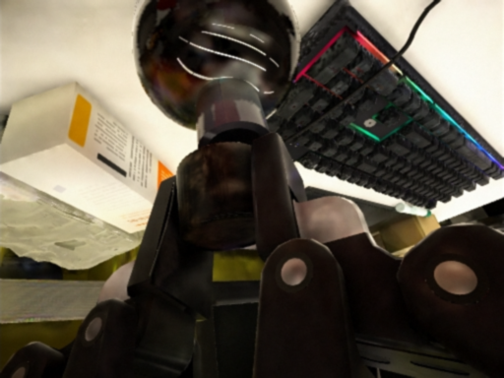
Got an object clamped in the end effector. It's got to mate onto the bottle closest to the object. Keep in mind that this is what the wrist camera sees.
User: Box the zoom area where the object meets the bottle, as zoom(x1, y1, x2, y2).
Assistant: zoom(160, 80, 380, 300)
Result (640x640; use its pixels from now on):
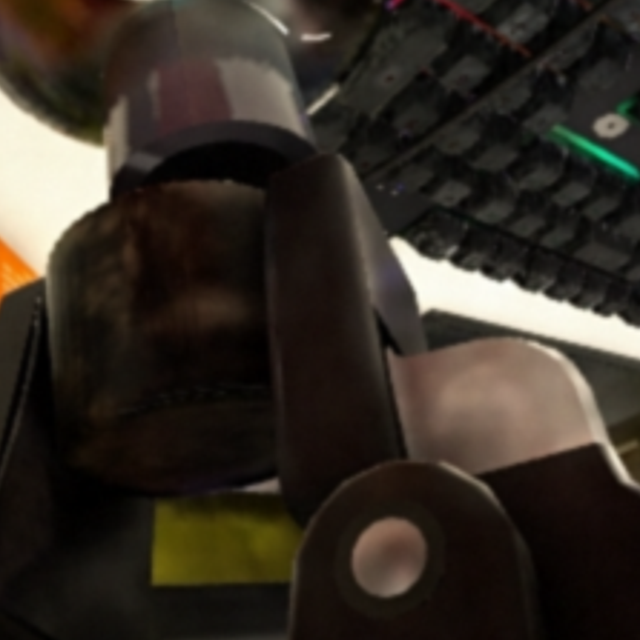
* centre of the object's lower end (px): [182, 264]
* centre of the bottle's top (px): [218, 196]
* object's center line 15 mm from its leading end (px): [202, 398]
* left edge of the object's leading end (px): [48, 285]
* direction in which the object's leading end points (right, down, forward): [-0.17, -0.86, 0.48]
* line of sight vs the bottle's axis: 53°
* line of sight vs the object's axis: 57°
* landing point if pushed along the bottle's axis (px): [176, 217]

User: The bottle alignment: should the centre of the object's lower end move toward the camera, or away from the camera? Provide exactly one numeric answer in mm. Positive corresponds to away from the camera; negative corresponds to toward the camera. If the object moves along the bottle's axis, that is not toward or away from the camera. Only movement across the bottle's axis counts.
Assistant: -2.6

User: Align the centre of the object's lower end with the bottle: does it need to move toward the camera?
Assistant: yes

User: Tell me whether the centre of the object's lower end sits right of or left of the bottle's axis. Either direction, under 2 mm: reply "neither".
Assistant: left

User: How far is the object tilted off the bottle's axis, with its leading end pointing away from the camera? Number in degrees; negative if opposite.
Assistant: 1
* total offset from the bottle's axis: 5.3 mm
